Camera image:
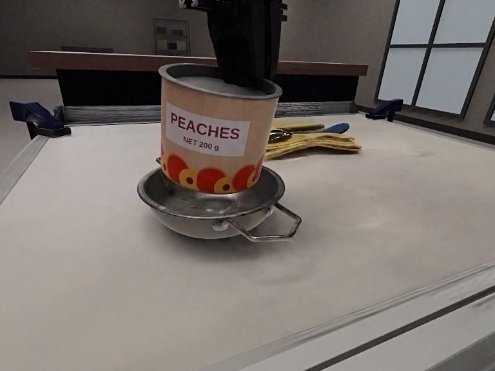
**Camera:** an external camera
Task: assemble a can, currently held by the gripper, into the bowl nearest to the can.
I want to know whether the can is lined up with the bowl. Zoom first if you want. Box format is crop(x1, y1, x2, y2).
crop(70, 30, 370, 330)
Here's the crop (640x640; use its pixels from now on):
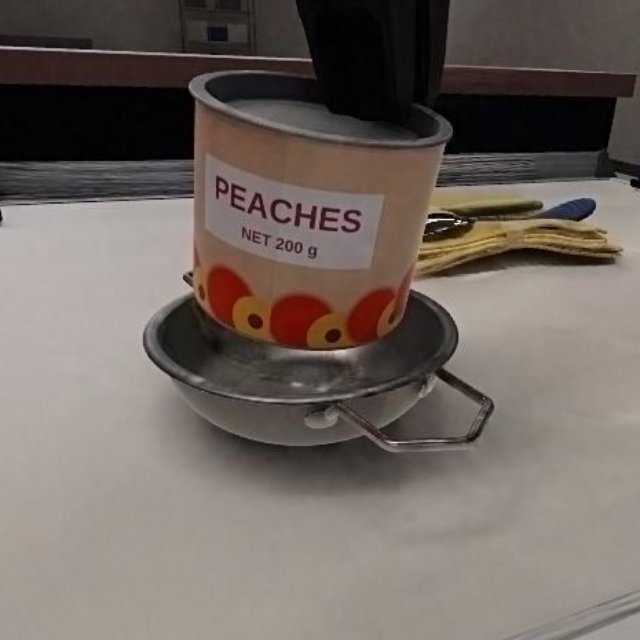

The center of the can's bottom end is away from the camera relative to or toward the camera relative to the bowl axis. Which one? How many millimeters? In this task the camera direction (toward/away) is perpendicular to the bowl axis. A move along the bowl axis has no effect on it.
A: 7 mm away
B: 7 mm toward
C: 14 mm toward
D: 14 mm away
B

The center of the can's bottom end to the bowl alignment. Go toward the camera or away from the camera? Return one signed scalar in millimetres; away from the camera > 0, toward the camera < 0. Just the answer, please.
7

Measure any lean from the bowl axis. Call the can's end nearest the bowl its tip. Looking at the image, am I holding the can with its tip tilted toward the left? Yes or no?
Yes

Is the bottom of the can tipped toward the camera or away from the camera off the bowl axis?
Away

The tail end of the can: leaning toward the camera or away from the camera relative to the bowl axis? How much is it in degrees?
9° toward

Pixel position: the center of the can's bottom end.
[302, 290]

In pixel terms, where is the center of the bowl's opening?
[305, 320]

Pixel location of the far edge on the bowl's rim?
[304, 273]

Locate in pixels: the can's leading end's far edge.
[303, 244]

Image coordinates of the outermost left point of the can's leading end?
[193, 278]

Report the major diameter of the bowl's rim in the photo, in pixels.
285

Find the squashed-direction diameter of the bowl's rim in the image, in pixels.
118

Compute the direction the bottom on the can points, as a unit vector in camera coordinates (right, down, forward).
[-0.18, 0.83, 0.53]

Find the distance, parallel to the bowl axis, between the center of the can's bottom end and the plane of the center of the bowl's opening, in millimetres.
13 mm

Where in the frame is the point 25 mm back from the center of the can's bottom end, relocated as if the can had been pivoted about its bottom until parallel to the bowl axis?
[301, 208]

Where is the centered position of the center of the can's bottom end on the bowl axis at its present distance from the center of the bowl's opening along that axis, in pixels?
[305, 282]

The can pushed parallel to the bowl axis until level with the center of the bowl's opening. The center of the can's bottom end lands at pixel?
[303, 329]
